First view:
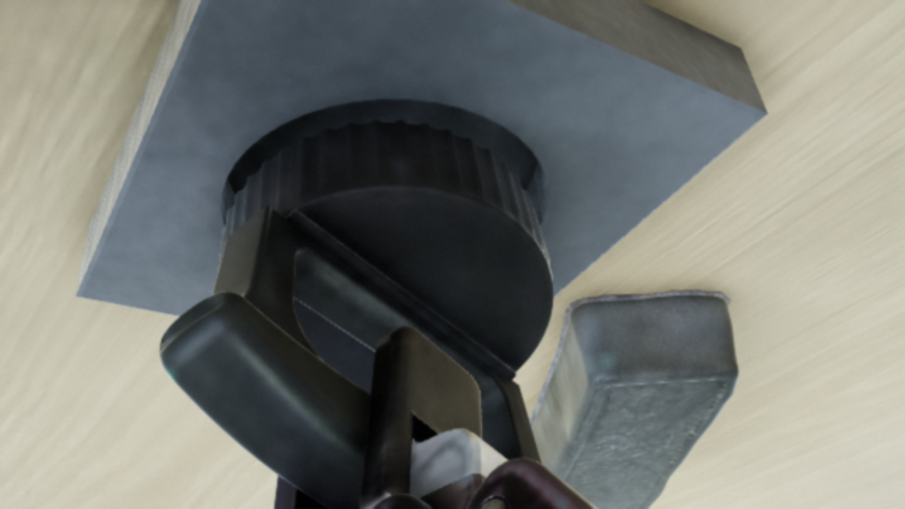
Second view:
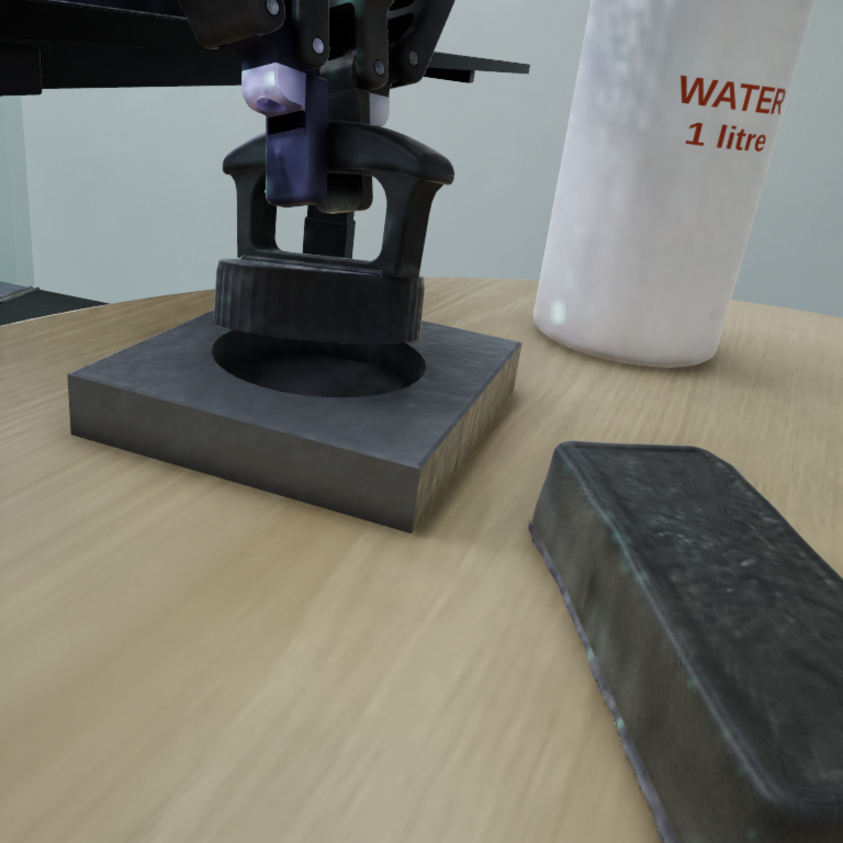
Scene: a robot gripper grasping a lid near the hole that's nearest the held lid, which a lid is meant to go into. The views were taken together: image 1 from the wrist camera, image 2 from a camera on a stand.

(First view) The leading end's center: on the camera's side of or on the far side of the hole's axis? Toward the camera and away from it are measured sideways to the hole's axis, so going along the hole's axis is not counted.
far side
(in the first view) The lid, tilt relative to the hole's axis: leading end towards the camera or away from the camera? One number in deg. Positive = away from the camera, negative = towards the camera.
+13
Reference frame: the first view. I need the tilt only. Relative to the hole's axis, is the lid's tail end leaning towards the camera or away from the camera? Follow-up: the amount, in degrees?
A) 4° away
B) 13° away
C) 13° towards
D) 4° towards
C
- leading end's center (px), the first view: (383, 250)
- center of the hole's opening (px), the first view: (387, 215)
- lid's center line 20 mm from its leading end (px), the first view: (387, 315)
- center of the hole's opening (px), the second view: (320, 354)
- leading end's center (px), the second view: (318, 330)
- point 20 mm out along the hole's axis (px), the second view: (324, 298)
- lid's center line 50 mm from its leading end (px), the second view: (327, 176)
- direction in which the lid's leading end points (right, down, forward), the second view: [-0.09, 0.98, 0.20]
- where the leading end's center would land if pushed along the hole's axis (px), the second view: (316, 355)
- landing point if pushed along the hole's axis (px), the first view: (381, 218)
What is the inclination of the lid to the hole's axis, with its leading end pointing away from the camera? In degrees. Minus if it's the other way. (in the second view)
-13
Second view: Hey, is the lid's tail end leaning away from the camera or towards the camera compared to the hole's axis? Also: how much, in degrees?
away, 13°
